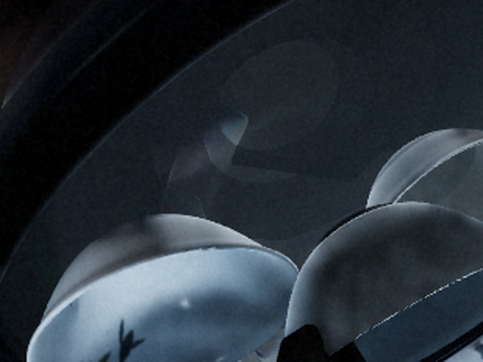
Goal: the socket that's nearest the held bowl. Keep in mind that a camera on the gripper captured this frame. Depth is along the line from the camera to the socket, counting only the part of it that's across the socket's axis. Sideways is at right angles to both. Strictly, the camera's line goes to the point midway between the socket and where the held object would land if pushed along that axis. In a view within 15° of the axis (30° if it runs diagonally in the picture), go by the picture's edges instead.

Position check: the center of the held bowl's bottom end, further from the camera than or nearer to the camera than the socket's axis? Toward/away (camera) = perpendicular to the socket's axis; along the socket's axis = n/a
Further
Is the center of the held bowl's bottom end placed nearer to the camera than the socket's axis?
No
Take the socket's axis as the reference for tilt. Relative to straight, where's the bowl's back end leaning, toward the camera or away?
It's leaning away from the camera.
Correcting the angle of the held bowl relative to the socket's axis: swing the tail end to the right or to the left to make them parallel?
Right
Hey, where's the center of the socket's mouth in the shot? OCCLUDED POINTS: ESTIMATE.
[292, 116]
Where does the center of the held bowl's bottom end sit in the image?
[359, 238]
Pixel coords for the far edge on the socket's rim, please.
[323, 161]
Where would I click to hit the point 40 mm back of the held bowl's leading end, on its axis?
[407, 323]
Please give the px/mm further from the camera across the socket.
1.4
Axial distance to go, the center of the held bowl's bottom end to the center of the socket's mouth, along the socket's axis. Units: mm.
67.5 mm
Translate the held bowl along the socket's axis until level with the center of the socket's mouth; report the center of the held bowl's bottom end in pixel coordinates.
[288, 133]
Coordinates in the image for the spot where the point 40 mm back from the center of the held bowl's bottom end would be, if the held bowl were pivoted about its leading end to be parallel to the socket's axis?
[411, 320]
